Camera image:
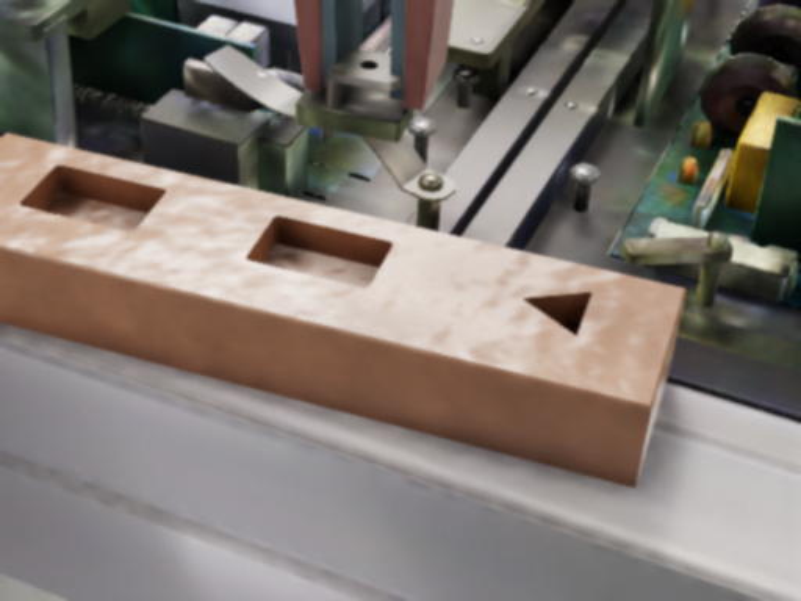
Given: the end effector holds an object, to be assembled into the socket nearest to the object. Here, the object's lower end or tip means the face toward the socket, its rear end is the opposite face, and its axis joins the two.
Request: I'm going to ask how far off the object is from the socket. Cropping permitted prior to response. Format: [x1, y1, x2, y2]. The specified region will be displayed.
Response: [120, 0, 530, 410]
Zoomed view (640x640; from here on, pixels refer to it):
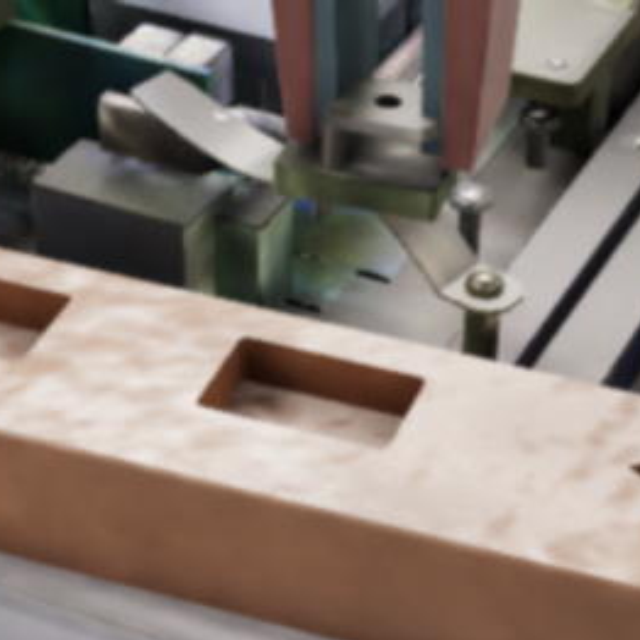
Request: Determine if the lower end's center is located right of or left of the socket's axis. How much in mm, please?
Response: 6.7 mm right
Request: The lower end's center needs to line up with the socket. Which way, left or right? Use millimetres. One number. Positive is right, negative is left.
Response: -6.7
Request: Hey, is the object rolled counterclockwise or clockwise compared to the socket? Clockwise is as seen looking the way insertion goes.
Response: Counterclockwise
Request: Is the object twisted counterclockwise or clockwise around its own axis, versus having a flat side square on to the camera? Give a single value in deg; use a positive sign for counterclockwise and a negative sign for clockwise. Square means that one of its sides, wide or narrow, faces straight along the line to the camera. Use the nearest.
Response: -15.5
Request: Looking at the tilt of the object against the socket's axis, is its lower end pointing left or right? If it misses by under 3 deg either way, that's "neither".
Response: neither
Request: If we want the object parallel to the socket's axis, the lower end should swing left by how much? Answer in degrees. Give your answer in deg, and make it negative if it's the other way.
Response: 0.4
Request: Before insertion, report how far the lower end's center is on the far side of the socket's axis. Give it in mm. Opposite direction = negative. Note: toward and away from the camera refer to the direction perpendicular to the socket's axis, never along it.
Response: 5.8
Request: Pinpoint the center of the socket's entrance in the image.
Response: (311, 391)
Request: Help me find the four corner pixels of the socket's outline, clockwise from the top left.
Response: (242, 335), (427, 378), (386, 451), (193, 404)
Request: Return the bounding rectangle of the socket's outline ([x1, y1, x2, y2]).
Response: [193, 335, 427, 451]
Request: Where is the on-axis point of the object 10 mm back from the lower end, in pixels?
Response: (367, 121)
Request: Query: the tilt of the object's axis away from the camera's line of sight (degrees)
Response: 59.6
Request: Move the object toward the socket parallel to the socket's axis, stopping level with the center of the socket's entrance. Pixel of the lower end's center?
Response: (358, 370)
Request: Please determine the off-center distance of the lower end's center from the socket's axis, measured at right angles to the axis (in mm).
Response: 8.8
